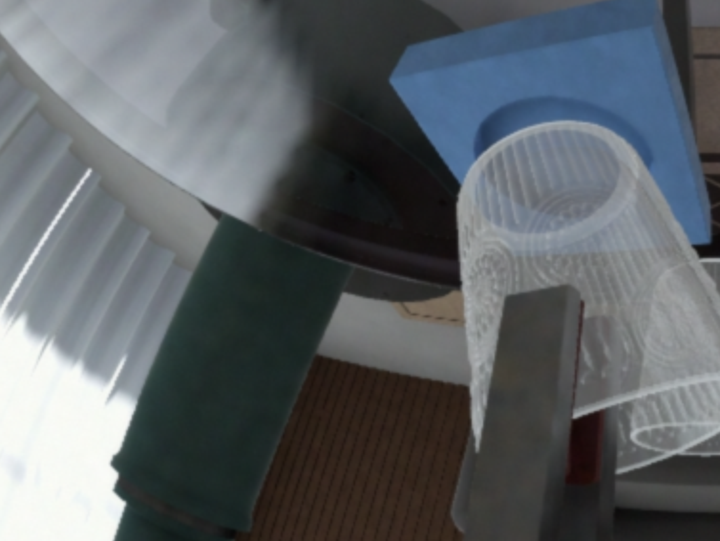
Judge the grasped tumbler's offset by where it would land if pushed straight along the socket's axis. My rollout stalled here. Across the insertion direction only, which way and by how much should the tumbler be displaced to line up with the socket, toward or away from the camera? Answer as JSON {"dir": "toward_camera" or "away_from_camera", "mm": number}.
{"dir": "away_from_camera", "mm": 11}
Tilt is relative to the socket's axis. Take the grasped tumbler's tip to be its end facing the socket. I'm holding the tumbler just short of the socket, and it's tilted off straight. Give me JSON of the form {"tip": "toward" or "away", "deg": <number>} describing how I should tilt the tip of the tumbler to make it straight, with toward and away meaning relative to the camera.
{"tip": "toward", "deg": 7.8}
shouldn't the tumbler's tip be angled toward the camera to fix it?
yes
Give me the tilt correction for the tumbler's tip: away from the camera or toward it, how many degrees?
Toward the camera, 7.8°
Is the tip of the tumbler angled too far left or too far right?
Too far left
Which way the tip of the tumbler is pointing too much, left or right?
It points too much to the left.
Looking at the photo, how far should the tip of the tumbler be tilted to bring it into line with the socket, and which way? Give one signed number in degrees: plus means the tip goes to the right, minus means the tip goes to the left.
21.6°
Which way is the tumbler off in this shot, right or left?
It's off to the left.
